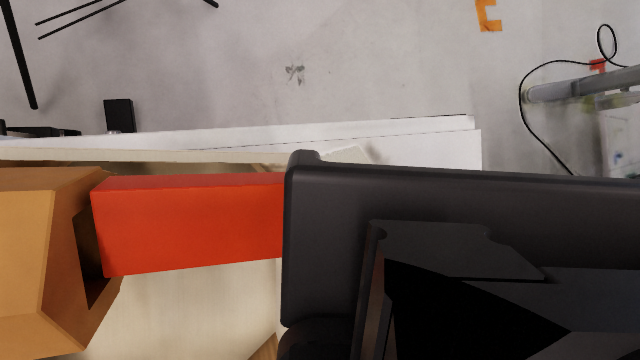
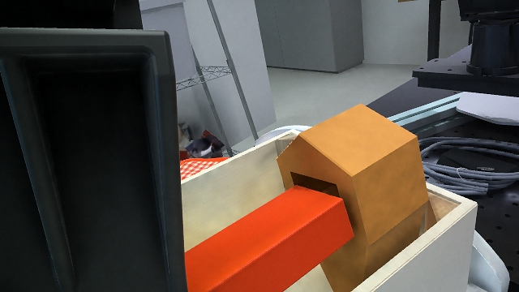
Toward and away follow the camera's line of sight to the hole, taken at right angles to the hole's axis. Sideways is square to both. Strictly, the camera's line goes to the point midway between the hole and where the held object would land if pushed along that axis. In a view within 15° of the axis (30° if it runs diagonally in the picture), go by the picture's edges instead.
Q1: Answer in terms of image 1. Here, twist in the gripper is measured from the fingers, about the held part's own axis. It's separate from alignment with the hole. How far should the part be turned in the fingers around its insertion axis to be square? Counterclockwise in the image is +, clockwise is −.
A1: 3°

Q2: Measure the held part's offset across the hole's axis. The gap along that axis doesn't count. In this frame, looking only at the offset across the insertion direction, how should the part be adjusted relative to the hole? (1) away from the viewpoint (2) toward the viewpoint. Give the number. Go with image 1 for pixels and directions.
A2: 1

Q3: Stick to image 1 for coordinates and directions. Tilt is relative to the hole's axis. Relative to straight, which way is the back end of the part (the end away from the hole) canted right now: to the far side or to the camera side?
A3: Far side

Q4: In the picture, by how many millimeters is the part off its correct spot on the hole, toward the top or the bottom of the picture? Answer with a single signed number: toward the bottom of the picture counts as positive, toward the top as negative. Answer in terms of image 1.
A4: -8 mm
